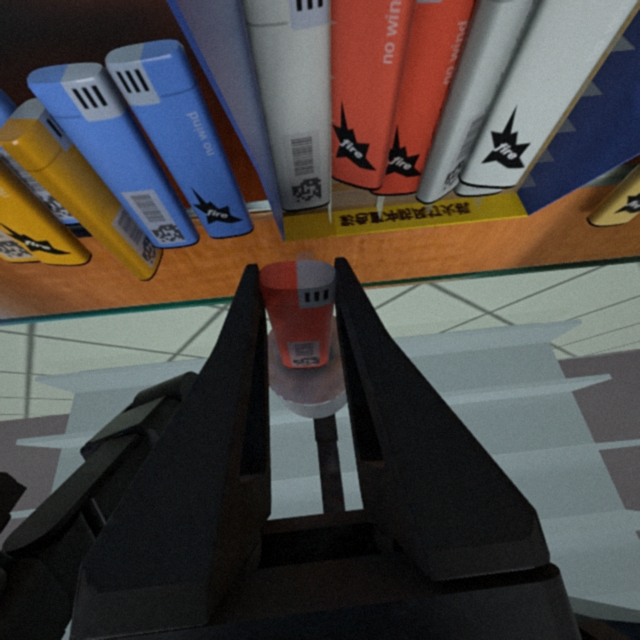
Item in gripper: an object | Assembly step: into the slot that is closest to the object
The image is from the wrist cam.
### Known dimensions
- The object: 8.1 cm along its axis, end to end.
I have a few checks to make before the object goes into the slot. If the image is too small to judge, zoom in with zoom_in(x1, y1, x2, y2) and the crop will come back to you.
zoom_in(220, 290, 370, 440)
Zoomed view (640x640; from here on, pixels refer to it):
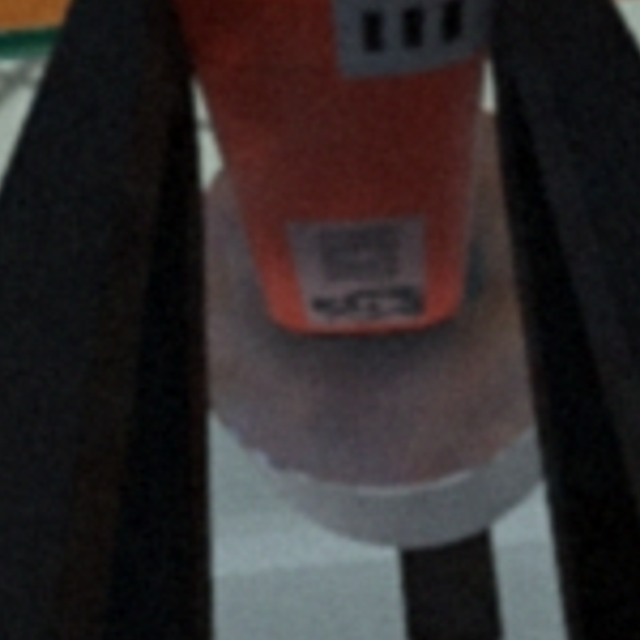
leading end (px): (365, 293)
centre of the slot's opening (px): (384, 275)
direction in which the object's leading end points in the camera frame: [-0.01, 0.44, 0.90]
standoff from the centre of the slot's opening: 0.9 mm
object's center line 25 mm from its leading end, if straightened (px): (345, 221)
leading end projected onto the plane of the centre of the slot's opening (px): (365, 295)
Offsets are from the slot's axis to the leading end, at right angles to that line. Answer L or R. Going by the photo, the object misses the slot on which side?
L
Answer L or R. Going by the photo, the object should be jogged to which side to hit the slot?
R
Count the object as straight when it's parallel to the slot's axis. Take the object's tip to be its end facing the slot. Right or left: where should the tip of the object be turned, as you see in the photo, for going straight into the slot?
right
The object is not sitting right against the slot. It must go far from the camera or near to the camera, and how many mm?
Far from the camera, by 2.0 mm.
